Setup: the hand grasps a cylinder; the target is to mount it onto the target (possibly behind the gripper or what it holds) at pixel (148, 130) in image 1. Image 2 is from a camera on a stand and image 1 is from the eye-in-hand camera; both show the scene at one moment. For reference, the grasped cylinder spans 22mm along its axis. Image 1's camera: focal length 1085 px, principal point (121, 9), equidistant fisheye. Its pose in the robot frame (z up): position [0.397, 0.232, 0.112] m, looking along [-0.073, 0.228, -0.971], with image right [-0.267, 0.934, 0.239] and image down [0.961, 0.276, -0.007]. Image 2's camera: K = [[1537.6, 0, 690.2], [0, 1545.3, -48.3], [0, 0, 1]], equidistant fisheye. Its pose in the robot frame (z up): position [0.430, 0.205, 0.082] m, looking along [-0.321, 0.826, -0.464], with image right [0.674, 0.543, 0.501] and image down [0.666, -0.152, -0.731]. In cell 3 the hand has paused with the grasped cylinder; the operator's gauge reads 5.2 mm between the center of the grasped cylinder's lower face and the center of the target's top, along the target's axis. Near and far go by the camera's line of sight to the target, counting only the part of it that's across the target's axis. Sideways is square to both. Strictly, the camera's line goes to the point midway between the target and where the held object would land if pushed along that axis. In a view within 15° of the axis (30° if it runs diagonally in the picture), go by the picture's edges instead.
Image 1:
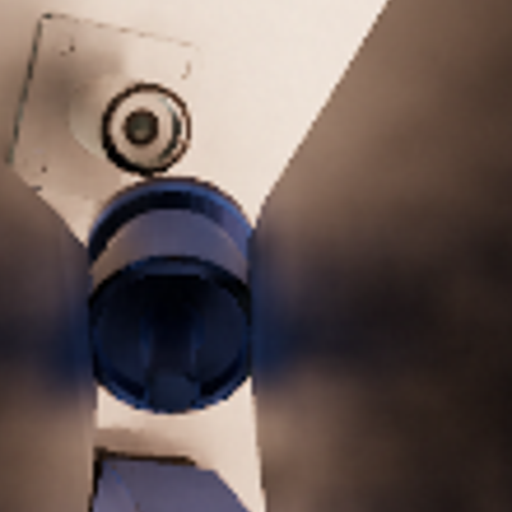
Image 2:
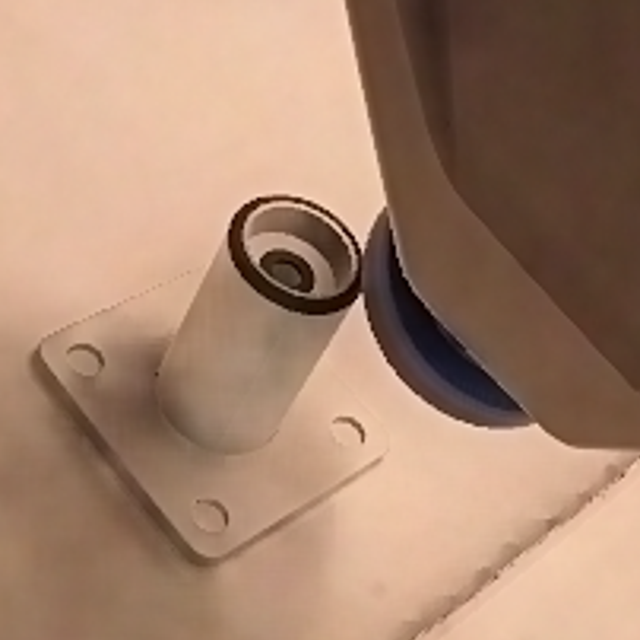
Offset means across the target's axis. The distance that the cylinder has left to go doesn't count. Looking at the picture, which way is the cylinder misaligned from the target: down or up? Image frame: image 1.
Down

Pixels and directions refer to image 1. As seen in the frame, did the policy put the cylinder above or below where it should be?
Below

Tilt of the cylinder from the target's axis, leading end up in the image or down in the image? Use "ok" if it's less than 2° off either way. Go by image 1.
Up

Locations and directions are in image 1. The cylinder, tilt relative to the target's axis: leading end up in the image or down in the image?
Up

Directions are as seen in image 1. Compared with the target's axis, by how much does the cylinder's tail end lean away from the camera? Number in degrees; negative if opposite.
-7.5

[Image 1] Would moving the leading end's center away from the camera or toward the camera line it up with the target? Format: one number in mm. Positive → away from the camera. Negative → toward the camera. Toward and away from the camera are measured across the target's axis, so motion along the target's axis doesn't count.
-5.6

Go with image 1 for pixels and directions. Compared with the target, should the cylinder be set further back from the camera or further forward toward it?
Further forward
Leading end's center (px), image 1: (170, 252)
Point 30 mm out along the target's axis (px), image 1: (275, 178)
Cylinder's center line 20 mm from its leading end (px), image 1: (171, 374)
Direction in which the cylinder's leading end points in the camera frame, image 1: [0.04, -0.21, 0.98]
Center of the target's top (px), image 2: (300, 248)
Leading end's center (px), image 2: (483, 298)
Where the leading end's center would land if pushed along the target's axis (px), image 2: (444, 354)
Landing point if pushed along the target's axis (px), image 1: (154, 240)
